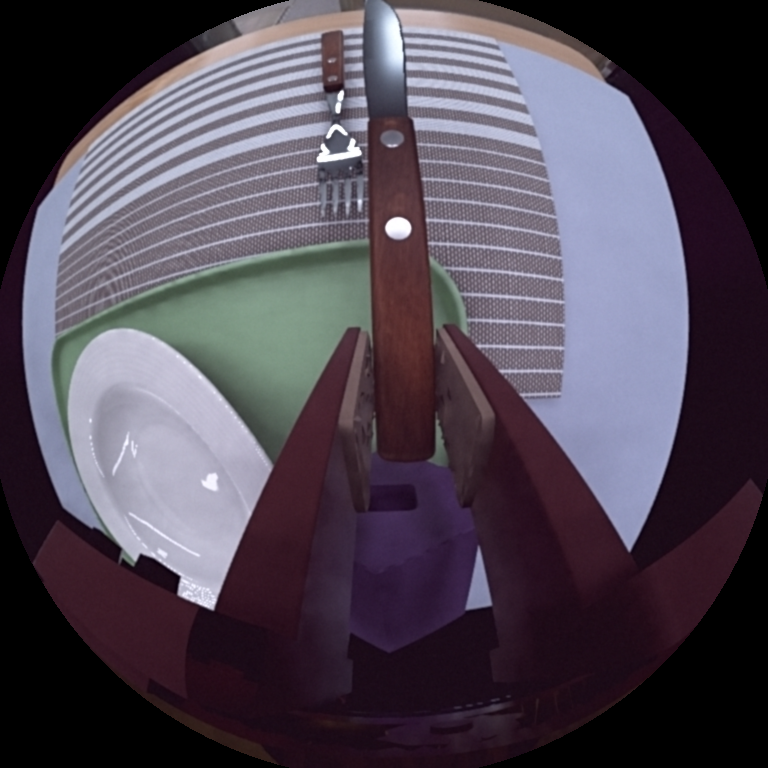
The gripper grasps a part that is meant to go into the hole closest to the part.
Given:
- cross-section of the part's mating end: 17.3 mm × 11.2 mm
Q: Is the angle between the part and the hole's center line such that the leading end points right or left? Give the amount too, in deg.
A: Left, 1°
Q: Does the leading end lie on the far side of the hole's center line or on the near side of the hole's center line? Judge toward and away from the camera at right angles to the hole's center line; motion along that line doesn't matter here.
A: Near side
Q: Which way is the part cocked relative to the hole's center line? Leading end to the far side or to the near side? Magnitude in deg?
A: Far side, 5°
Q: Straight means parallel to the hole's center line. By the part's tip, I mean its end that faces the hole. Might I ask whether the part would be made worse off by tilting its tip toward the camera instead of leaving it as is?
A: No
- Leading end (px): (406, 456)
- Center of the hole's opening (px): (384, 497)
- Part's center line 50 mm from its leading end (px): (400, 281)
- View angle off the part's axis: 59°
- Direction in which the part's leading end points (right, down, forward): [0.05, 0.96, 0.26]
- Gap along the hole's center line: 19 mm
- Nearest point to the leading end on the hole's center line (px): (380, 448)
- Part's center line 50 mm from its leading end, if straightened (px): (395, 283)
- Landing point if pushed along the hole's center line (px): (408, 507)
